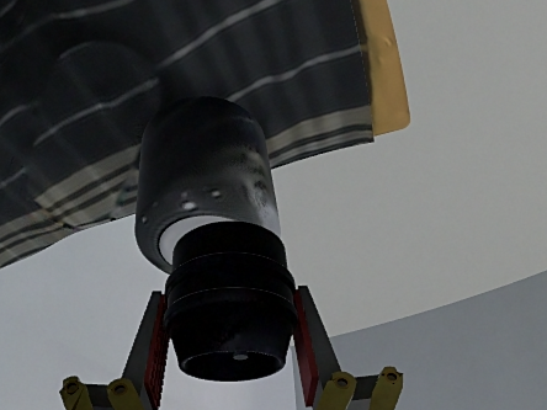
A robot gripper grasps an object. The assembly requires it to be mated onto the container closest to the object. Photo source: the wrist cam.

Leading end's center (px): (229, 256)
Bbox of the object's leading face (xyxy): [172, 220, 285, 284]
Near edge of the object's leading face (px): (230, 220)
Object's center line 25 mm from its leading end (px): (230, 298)
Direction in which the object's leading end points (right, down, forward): [-0.01, -0.82, 0.57]
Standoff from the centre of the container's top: 1.3 mm
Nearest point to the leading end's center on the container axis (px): (207, 250)
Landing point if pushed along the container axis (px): (229, 254)
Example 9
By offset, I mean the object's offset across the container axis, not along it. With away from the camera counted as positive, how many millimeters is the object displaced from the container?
4.9 mm
